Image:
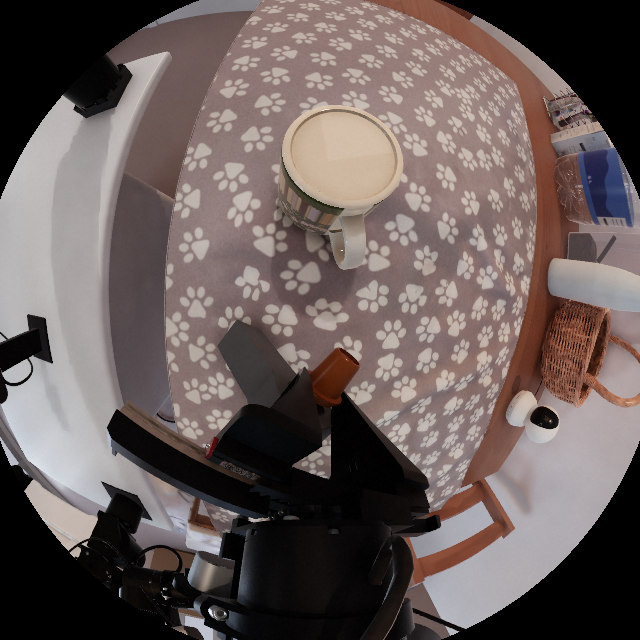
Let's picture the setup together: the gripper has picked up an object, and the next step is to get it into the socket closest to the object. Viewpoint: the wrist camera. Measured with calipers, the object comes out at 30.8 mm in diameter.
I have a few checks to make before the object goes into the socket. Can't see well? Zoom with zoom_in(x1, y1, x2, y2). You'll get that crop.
zoom_in(260, 330, 370, 440)
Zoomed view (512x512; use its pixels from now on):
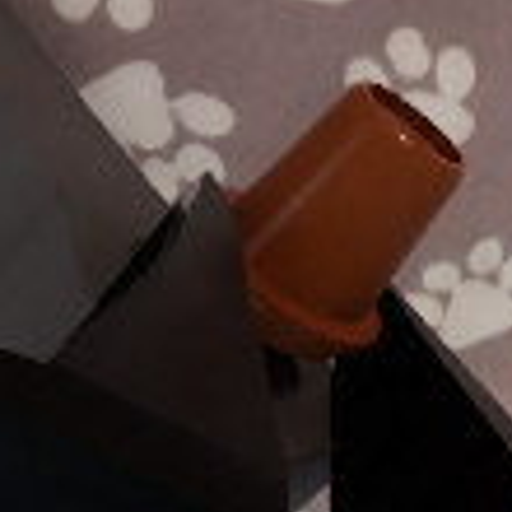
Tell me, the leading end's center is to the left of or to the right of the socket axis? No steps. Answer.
right
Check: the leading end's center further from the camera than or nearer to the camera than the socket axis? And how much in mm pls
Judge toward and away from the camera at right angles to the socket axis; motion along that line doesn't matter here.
nearer, 3.6 mm
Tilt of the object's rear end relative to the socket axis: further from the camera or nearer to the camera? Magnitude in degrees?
nearer, 5.6°
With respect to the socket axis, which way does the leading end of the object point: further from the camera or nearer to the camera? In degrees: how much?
further, 5.6°
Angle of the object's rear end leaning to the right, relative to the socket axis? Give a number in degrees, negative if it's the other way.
-1.4
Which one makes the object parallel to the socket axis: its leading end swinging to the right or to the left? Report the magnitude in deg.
left, 1.4°
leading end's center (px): [266, 295]
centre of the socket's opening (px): [216, 316]
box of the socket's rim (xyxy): [128, 237, 301, 398]
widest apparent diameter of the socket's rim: 223 px
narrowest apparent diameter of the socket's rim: 77 px
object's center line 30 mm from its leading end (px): [404, 137]
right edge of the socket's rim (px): [299, 390]
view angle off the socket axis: 69.7°
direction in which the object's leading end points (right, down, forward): [-0.61, 0.78, 0.16]
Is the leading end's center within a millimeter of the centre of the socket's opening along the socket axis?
no
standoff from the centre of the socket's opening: 8.5 mm
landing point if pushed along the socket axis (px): [226, 336]
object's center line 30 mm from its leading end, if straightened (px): [410, 138]
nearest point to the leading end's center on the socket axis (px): [255, 275]
